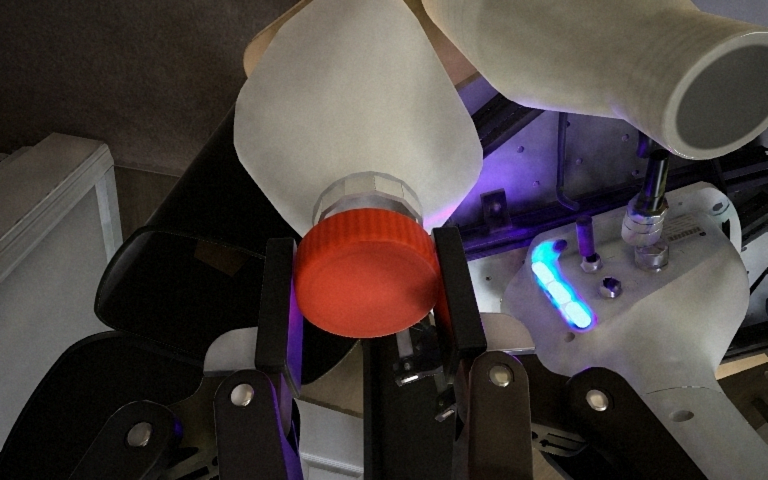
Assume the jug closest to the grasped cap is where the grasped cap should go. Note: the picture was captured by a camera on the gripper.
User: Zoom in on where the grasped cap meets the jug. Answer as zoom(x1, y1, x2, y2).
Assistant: zoom(280, 150, 520, 390)
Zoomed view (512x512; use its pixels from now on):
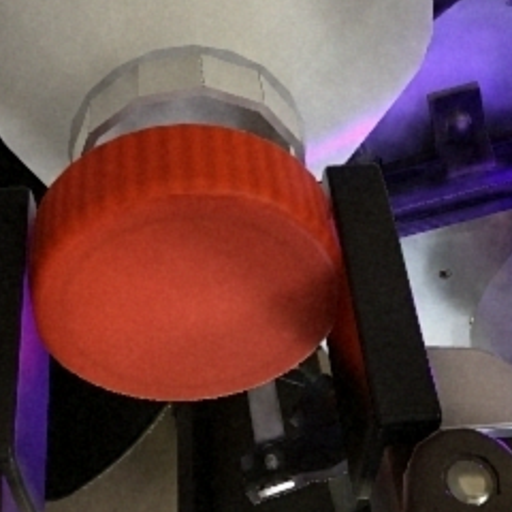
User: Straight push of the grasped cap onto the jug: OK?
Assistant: No. Tilt the grasped cap's tail end 5° to the near side, pivoting on its leading end. Shift the grasped cap 1.6 mm right. Then push it straight on.
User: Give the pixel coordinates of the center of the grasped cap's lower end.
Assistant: (183, 236)
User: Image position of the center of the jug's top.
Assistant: (192, 191)
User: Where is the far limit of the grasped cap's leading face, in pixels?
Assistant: (190, 333)
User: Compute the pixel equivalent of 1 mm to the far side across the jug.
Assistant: 5.6
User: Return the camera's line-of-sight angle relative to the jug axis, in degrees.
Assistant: 36°
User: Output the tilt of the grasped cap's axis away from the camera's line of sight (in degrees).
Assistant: 44°
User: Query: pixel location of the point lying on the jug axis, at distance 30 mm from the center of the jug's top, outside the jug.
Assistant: (203, 341)
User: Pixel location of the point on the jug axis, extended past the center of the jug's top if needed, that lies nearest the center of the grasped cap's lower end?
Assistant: (195, 236)
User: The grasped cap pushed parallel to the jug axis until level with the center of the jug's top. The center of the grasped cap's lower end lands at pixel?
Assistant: (181, 191)
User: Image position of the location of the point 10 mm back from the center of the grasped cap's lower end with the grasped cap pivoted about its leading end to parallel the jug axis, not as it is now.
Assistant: (186, 286)
